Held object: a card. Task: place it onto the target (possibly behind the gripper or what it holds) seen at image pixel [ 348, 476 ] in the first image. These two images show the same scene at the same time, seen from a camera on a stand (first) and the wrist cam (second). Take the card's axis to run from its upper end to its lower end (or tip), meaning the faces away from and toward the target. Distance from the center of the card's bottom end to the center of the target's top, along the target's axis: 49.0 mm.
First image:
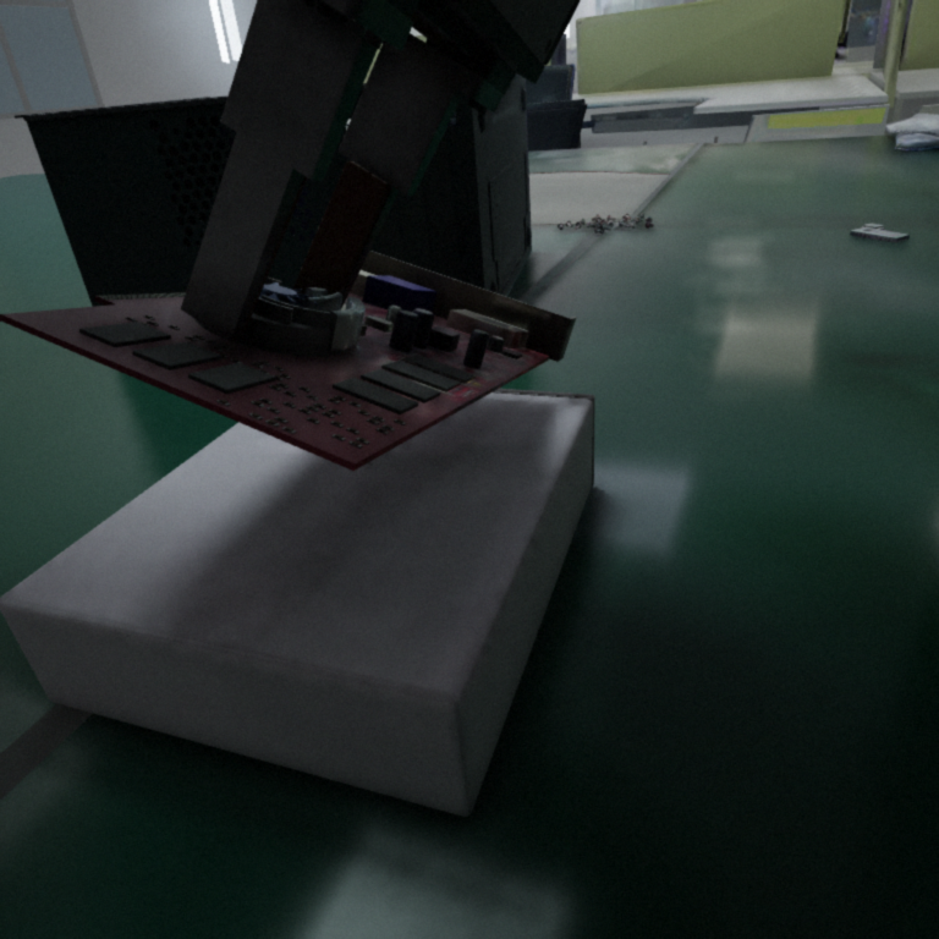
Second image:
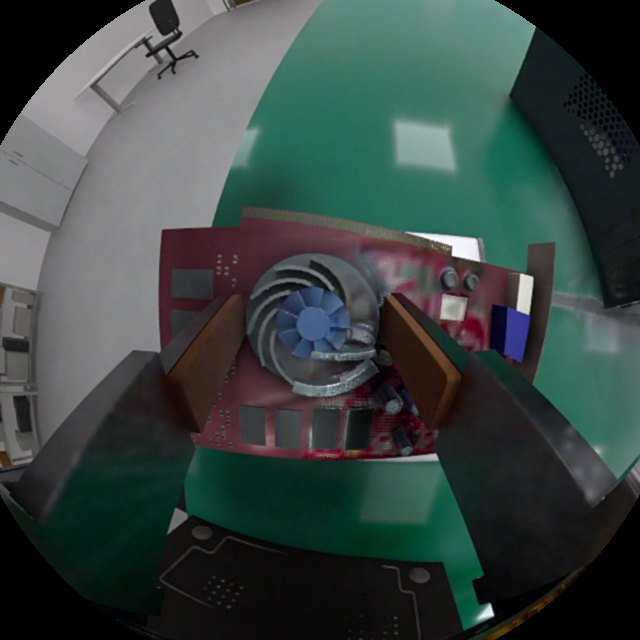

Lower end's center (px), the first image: (348, 341)
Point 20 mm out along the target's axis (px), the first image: (339, 427)
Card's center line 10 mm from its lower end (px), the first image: (354, 312)
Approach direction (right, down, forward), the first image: [0.08, 0.86, 0.50]
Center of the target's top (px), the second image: (356, 343)
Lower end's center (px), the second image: (368, 356)
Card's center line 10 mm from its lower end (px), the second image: (374, 365)
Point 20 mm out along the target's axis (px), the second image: (355, 342)
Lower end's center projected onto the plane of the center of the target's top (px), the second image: (366, 354)
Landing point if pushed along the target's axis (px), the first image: (371, 470)
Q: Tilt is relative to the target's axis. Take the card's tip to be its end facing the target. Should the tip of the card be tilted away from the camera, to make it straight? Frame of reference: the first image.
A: Yes
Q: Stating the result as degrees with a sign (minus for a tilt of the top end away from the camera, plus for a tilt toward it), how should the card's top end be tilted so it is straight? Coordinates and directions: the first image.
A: +2°
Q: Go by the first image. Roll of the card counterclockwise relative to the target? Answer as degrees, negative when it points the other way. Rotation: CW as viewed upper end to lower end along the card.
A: -1
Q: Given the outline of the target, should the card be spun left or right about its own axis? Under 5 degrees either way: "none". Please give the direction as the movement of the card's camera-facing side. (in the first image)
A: none
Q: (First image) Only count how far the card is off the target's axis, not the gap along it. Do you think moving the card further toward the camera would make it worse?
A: No
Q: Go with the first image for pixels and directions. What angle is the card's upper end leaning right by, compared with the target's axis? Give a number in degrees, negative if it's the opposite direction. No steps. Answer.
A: 21
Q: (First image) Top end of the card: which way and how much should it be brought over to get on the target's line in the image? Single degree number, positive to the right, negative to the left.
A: -21°
